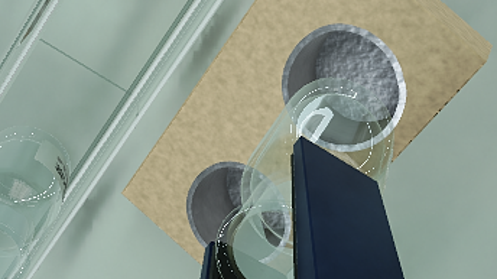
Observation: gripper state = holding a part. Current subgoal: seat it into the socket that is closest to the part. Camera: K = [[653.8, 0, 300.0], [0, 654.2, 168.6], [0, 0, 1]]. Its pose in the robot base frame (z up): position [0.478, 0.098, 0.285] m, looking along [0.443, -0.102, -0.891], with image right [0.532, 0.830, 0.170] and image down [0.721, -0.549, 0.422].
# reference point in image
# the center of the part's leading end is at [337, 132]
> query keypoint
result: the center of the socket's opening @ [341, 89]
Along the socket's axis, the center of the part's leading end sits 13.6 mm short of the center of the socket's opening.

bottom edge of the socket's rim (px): [340, 145]
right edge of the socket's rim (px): [399, 93]
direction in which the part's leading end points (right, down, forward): [0.22, -0.43, 0.88]
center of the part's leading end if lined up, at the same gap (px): [332, 96]
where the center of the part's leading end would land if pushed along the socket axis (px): [346, 123]
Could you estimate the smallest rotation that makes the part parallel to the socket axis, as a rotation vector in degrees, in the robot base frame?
[2, -8, -2]
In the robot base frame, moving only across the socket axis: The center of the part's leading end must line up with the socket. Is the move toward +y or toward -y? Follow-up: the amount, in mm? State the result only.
+y, 5.8 mm
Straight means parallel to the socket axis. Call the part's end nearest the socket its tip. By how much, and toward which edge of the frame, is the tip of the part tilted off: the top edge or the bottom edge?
7° toward the top edge
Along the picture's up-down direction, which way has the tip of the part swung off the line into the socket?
Upward
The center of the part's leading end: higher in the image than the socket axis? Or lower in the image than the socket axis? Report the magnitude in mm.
lower, 13.4 mm
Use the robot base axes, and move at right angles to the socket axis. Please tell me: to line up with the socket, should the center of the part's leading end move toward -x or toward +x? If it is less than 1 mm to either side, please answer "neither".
-x
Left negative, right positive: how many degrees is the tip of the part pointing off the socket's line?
-6°
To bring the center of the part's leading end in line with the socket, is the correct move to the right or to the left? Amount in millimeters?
left, 2.1 mm
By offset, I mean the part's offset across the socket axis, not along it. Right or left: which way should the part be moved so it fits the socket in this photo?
left
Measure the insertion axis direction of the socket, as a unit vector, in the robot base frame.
[0.34, 0.34, -0.88]
